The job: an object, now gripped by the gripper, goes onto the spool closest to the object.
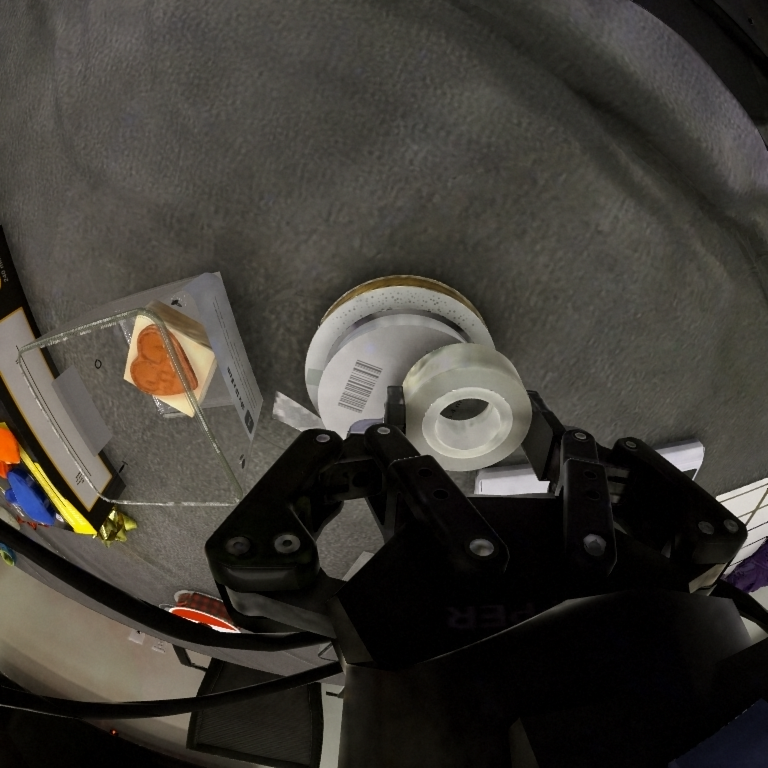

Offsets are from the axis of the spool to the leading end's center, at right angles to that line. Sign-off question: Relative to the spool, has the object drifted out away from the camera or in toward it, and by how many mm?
In toward the camera, 7.6 mm
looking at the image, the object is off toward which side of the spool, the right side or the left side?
the right side
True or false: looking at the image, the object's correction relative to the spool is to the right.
False
